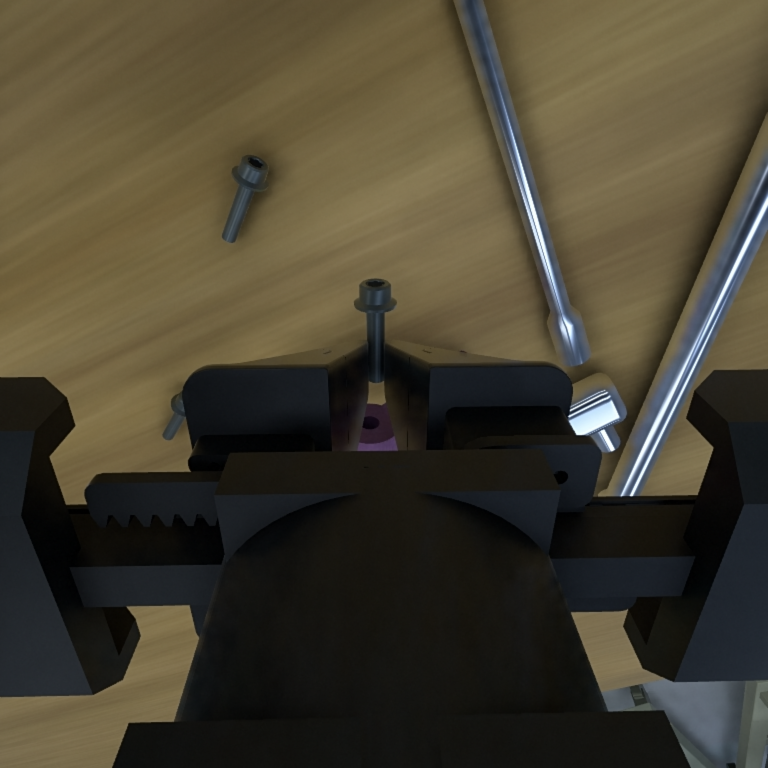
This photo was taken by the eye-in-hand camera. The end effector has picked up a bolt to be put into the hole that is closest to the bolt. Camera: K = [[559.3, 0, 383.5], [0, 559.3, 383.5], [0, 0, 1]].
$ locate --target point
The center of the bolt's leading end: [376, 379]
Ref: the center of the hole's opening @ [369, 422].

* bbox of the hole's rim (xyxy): [359, 416, 379, 429]
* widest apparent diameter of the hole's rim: 20 px
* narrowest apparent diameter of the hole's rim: 13 px
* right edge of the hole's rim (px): [379, 423]
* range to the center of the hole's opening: 20.5 cm
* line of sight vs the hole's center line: 49°
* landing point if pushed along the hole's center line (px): [374, 435]
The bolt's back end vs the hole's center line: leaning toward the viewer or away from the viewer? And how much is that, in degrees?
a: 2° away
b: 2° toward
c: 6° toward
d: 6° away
d
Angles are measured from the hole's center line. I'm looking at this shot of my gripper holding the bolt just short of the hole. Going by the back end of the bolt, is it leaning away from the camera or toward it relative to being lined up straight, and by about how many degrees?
Away from the camera, 6°
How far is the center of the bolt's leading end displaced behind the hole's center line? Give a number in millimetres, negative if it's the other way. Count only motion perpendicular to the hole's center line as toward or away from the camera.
-6.9
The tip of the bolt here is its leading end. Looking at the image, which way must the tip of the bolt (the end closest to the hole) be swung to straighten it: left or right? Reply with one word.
left
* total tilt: 7°
